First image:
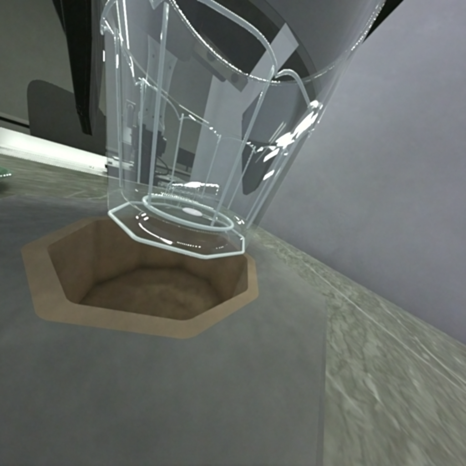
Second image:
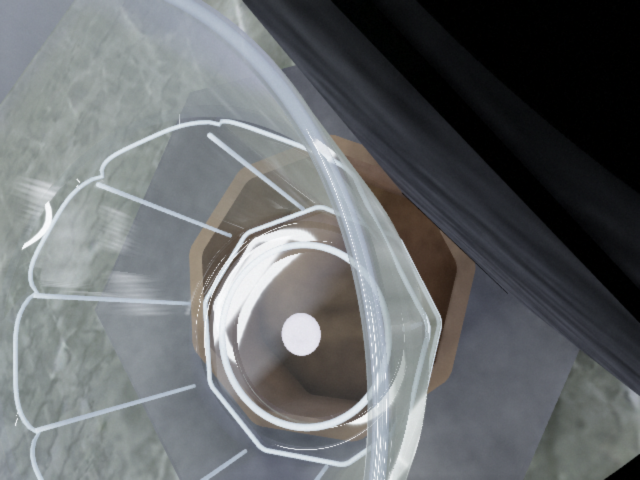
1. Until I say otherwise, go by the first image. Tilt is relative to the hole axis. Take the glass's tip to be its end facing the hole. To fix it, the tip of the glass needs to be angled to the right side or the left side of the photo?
It needs to be angled to the right side.

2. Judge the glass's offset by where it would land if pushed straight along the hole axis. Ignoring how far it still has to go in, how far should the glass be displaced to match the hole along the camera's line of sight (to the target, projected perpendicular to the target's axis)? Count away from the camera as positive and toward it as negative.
-12 mm

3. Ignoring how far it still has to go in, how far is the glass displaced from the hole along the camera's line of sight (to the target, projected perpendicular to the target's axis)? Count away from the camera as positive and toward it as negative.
+12 mm

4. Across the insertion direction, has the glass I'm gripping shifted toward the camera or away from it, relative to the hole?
It has shifted away from the camera.

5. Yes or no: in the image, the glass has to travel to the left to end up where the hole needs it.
Yes

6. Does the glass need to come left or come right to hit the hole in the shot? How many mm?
Left, 4 mm
